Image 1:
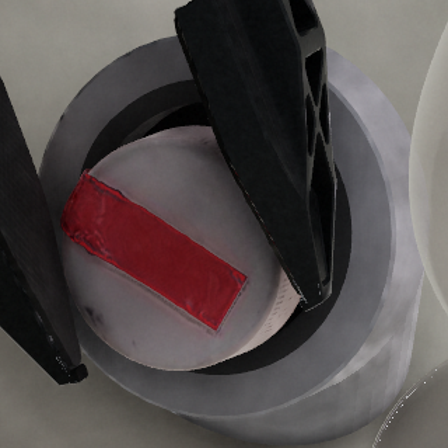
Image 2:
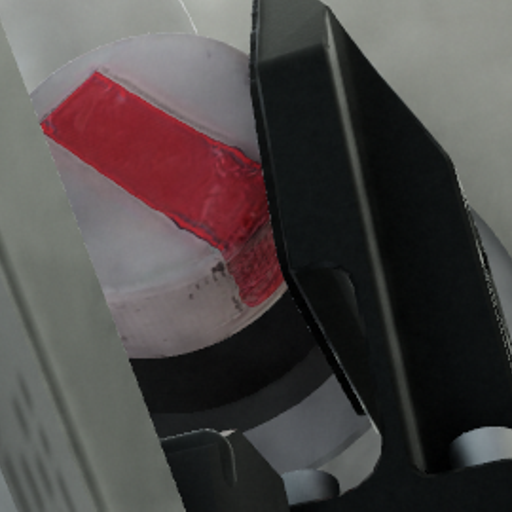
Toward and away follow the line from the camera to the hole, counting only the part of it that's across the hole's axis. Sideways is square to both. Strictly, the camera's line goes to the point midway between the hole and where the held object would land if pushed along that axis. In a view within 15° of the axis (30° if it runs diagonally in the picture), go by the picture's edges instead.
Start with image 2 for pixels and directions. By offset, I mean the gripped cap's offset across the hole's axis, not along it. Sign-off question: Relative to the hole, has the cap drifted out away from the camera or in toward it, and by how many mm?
Out away from the camera, 2.0 mm
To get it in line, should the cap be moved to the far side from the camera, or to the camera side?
To the camera side, 2.0 mm.
